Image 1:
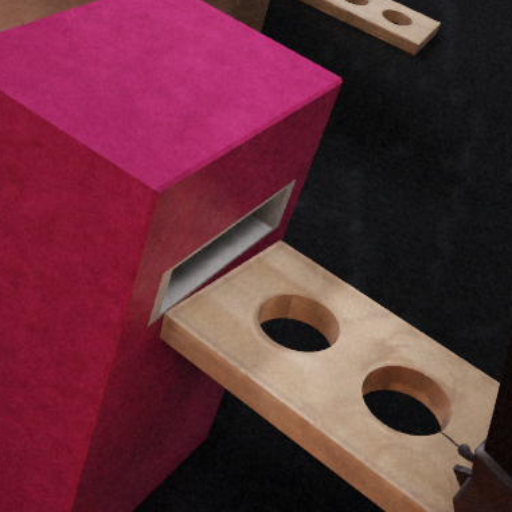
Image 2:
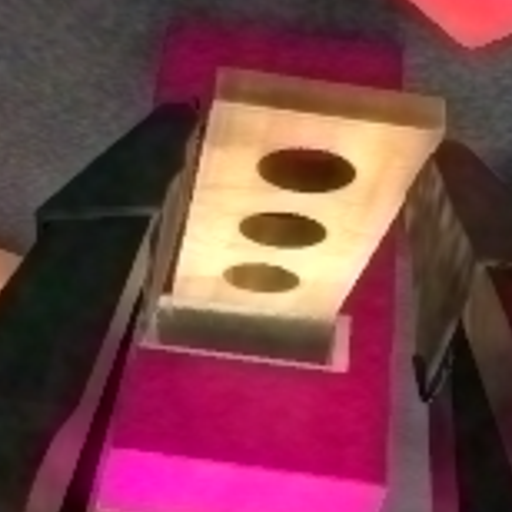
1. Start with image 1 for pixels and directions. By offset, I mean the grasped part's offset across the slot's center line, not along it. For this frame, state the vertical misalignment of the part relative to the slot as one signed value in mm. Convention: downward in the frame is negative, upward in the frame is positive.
-5.4 mm

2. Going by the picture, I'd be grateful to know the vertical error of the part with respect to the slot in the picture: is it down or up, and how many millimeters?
Down, 5.4 mm

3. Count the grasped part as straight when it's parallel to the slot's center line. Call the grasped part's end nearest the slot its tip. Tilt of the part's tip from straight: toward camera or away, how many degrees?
Away, 8°

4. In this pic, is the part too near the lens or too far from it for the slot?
Too far

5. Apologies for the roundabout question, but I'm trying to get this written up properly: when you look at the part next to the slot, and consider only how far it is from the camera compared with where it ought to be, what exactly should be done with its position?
Move it closer to the camera

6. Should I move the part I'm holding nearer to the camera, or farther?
I should move it nearer.

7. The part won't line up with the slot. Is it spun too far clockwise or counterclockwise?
It's spun 2° too far counterclockwise.

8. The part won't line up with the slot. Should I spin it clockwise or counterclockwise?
Spin it 2° clockwise.

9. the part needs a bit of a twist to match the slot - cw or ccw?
cw
